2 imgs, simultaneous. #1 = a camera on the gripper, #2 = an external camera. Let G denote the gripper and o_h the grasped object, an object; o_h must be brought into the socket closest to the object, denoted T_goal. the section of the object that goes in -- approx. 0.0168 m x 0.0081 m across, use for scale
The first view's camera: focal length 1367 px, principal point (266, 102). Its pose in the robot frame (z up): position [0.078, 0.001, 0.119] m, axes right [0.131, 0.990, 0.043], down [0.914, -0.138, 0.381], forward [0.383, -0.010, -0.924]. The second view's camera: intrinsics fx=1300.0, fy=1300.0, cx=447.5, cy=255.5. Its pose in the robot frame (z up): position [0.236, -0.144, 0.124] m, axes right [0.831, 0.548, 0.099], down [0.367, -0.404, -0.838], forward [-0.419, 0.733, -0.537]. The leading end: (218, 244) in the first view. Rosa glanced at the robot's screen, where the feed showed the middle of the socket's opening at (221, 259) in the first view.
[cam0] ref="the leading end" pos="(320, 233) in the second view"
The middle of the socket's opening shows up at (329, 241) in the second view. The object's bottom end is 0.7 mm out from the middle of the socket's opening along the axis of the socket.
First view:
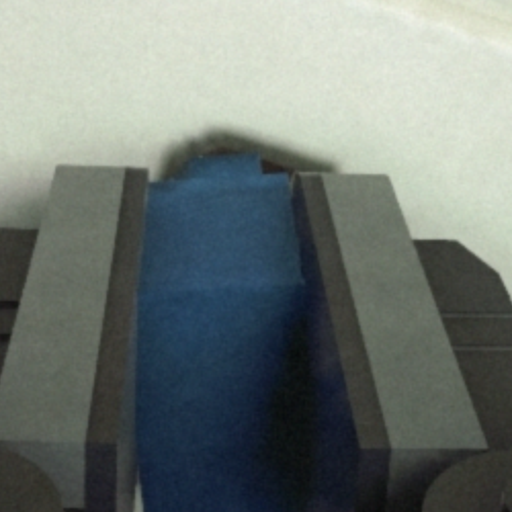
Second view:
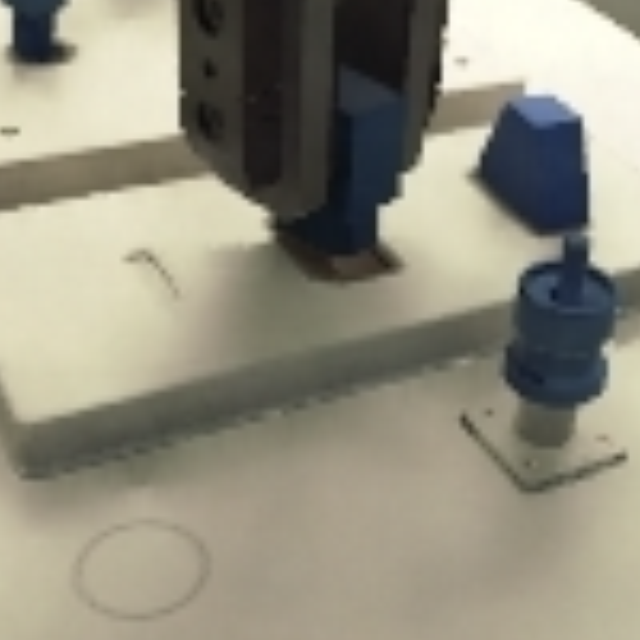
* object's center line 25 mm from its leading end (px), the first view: (223, 413)
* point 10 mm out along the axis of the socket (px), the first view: (222, 320)
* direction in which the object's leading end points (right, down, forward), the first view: [-0.05, -0.37, 0.93]
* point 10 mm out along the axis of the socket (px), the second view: (332, 185)
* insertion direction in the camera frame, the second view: [-0.10, 0.84, 0.54]
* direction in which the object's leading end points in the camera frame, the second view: [-0.09, 0.85, 0.53]
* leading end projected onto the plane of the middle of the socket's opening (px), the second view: (320, 236)
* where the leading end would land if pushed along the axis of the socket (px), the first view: (218, 240)
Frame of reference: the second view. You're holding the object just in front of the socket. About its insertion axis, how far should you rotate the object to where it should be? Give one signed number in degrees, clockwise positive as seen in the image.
+22°
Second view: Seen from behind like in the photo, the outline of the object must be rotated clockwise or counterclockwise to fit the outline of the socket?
clockwise
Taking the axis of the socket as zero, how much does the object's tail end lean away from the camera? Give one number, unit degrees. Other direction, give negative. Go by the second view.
1
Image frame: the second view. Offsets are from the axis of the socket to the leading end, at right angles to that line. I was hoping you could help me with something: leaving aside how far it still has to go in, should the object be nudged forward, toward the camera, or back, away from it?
forward
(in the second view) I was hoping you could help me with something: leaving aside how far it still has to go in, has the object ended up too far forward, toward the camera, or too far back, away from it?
back
